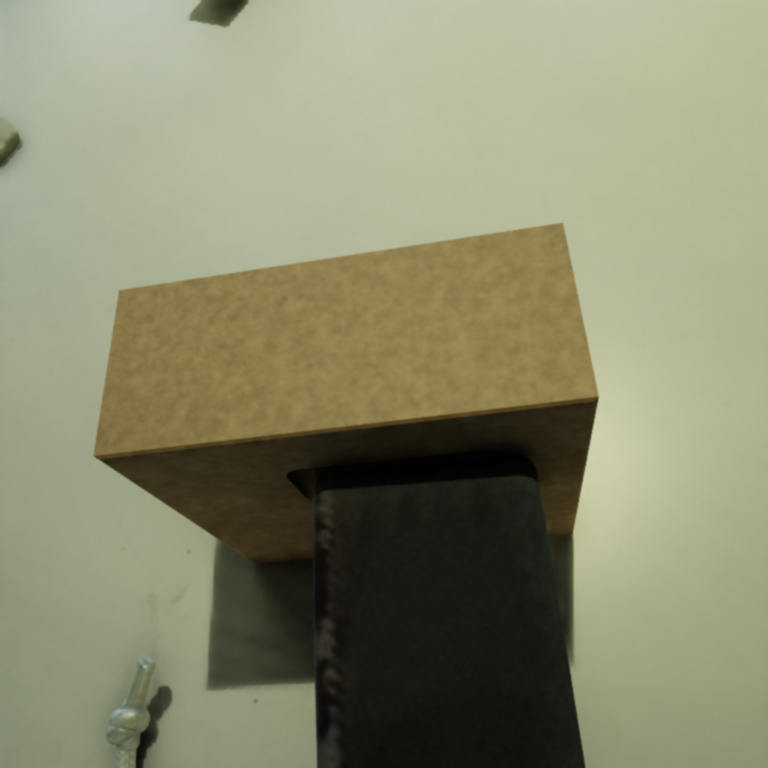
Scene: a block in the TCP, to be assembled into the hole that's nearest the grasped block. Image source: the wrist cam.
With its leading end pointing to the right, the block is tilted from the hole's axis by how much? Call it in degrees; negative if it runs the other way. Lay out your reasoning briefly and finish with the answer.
Leading end at (426, 477)
50 mm back along its center line: (447, 712)
If it were straight, that would be at (444, 712)
The difference has a component of 2.7 px to the right
At about 4.96 px/mm, that's 2.7 / 4.96 = 0.5 mm
Its tail end leans asin(0.5 / 50) = 1° that way, so its leading end points to the left
Answer: -1

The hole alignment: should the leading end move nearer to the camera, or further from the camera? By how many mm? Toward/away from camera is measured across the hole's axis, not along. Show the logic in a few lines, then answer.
Leading end at (426, 477), hole at (404, 482)
Gap along the axis ≈ 0.1 mm
Pushed straight in, it lands at (426, 477)
Its miss has a component of 4.0 px nearer to the camera
Scale that way ≈ 1.45 px/mm
Offset = 4.0 / 1.45 = 2.8 mm
Answer: further, 2.8 mm

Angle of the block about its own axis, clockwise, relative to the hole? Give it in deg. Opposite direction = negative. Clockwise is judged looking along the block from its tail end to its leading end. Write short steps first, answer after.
Across its leading end, its midline runs from (329, 487) to (526, 466)
Matched to the hole, that would run from (330, 488) to (526, 465)
So it's rolled about 1° clockwise
Answer: 1

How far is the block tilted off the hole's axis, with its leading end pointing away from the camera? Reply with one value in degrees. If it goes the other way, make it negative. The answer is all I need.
-1

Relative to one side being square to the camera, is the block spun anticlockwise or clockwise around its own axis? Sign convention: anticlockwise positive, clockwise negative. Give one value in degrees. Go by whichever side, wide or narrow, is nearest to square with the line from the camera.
4

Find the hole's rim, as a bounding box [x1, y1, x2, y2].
[281, 446, 514, 512]

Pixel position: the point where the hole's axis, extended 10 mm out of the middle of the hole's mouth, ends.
(407, 523)

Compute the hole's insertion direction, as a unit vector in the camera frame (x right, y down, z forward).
[-0.04, -0.89, 0.46]

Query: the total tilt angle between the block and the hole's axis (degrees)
1 degree
